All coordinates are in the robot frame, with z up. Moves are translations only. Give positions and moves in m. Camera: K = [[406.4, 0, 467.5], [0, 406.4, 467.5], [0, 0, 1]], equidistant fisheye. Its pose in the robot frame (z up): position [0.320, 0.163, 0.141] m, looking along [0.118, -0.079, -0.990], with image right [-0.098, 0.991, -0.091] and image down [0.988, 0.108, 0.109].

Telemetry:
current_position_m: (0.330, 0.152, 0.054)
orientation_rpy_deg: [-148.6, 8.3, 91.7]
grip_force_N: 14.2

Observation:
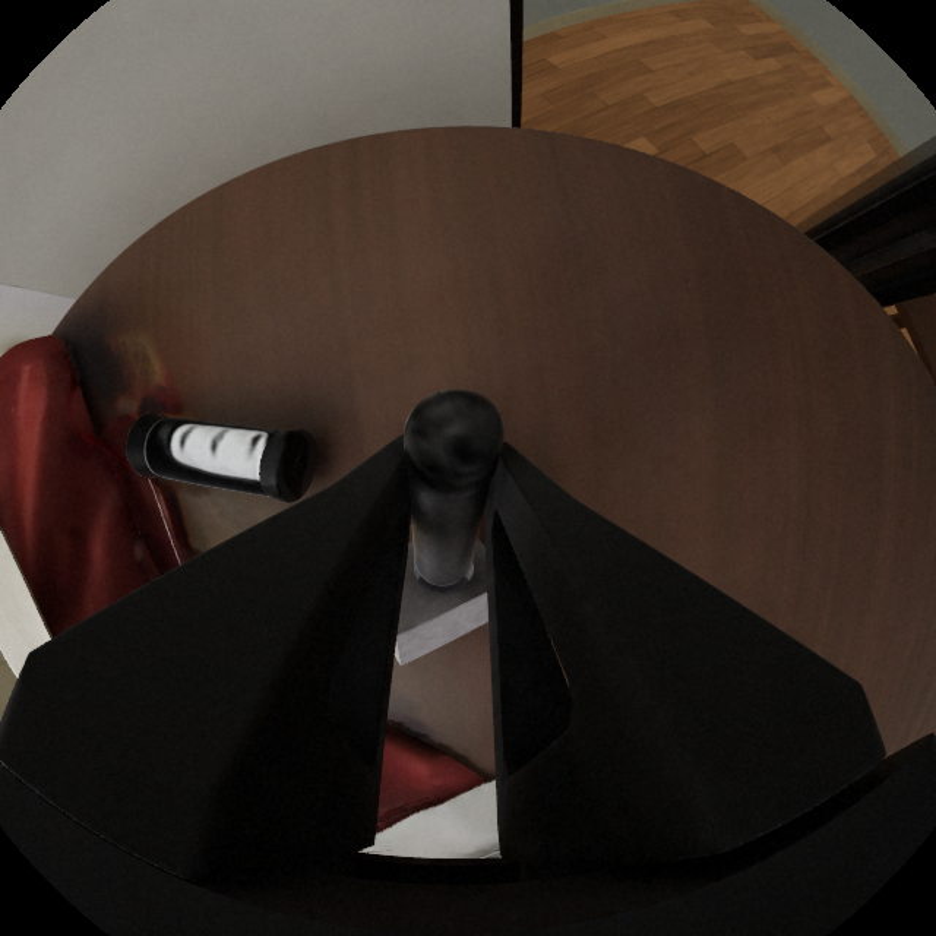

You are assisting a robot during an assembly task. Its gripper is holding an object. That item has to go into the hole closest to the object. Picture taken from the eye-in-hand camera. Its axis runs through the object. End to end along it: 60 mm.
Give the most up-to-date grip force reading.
14.2 N
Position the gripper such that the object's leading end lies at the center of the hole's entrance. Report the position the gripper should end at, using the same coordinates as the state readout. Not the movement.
(0.331, 0.152, 0.053)
